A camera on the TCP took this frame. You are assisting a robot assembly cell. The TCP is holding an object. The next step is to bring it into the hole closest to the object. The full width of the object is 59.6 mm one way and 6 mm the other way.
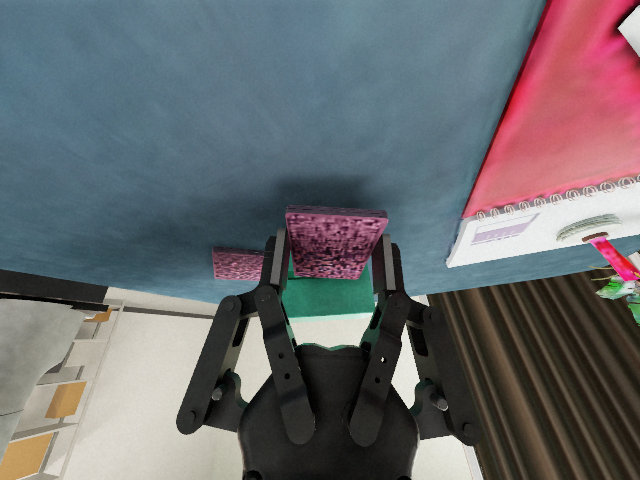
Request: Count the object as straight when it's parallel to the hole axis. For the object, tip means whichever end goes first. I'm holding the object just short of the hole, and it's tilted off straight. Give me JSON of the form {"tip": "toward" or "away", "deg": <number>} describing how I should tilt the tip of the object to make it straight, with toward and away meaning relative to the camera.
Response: {"tip": "away", "deg": 4}
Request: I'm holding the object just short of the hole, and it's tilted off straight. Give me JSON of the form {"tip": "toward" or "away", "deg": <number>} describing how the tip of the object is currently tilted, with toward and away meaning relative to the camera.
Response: {"tip": "toward", "deg": 4}
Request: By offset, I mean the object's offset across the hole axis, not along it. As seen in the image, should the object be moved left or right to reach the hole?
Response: Left
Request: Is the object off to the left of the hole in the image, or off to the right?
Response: It's off to the right.
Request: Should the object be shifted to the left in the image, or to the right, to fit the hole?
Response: It should be shifted to the left.
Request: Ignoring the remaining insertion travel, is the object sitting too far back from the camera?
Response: No.
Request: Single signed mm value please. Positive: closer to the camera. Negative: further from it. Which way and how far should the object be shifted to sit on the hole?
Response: -3
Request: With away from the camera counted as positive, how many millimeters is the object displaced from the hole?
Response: -3 mm
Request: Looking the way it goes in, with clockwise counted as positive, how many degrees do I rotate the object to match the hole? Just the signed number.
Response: -7
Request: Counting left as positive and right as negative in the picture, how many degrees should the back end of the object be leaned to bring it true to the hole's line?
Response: -4°
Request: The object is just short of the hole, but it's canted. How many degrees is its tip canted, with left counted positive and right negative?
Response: -4°
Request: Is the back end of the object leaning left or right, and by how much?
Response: Left, 4°
